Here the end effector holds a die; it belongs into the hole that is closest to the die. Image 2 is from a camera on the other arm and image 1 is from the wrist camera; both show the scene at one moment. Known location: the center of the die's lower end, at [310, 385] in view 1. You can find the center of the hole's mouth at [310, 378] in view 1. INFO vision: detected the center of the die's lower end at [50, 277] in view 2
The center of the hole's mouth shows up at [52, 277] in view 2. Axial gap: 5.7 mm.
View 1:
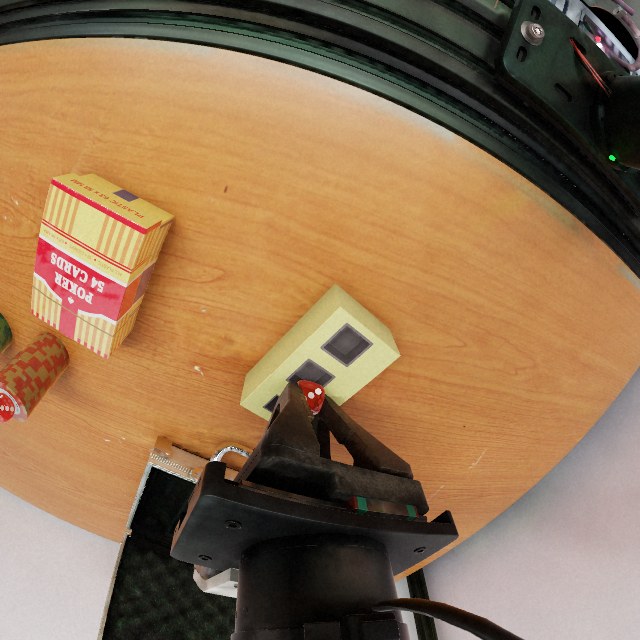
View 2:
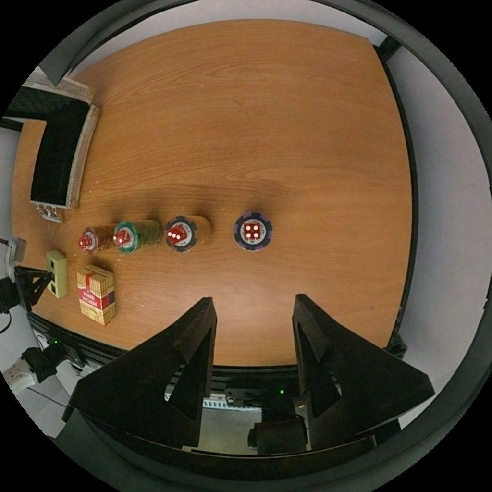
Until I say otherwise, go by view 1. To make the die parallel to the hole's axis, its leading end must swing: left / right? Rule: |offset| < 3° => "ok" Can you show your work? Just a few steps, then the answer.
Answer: Leading end at [310, 385]
10 mm back along its center line: [306, 401]
If it were straight, that would be at [311, 396]
The difference has a component of 4.9 px left
At about 1.76 px/mm, that's 4.9 / 1.76 = 2.8 mm
Its rear end leans asin(2.8 / 10) = 16° that way, so its leading end points right
So: Left
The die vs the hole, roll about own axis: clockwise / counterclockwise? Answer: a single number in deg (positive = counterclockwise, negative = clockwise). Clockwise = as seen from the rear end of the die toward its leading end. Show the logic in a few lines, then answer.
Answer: Across its leading end, its midline runs from [298, 380] to [323, 389]
Matched to the hole, that would run from [300, 380] to [320, 389]
So it's rolled about 21° counterclockwise
So: +21
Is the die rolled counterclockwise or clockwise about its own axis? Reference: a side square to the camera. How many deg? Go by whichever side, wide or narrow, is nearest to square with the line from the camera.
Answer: 12° clockwise
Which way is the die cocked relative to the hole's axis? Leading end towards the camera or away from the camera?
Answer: Towards
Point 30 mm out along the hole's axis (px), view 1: [311, 414]
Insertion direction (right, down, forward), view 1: [-0.04, -0.49, 0.87]
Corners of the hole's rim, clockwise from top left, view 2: [50, 271], [54, 275], [54, 282], [50, 278]
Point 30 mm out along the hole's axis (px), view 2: [42, 280]
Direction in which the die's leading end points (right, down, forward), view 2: [-0.04, 0.45, 0.89]
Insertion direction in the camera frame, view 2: [0.04, -0.15, 0.99]
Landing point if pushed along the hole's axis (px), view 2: [52, 276]
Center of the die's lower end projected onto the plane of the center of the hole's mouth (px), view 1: [310, 379]
